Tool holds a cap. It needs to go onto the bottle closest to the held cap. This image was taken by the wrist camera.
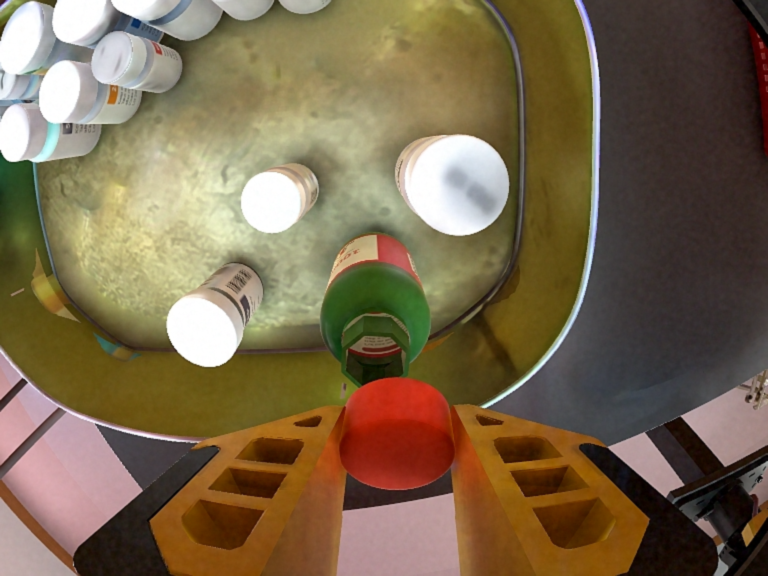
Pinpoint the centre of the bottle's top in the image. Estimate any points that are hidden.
(375, 362)

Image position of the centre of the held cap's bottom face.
(396, 416)

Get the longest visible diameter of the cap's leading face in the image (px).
105 px

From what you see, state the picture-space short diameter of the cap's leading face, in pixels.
73 px

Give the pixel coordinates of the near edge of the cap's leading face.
(395, 376)

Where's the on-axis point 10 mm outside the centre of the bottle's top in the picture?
(375, 381)

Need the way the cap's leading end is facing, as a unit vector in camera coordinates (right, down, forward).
[0.03, -0.44, 0.90]

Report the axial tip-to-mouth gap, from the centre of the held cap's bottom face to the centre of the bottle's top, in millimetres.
21.8 mm

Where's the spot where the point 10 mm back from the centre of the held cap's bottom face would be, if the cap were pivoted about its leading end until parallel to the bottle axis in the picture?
(399, 442)

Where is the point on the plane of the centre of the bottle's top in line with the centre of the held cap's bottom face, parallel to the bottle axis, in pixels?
(392, 370)

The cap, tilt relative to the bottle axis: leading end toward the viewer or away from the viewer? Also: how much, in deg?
toward, 4.9°

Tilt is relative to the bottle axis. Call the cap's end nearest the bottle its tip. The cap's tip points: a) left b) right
b

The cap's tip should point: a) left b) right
a

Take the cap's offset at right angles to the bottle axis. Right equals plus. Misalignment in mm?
5.2 mm

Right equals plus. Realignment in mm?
-5.2 mm

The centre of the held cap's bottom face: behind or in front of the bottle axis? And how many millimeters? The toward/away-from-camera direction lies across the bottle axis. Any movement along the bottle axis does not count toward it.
behind, 3.2 mm

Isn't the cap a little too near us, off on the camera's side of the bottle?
No

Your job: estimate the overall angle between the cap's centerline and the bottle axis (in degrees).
6.1°
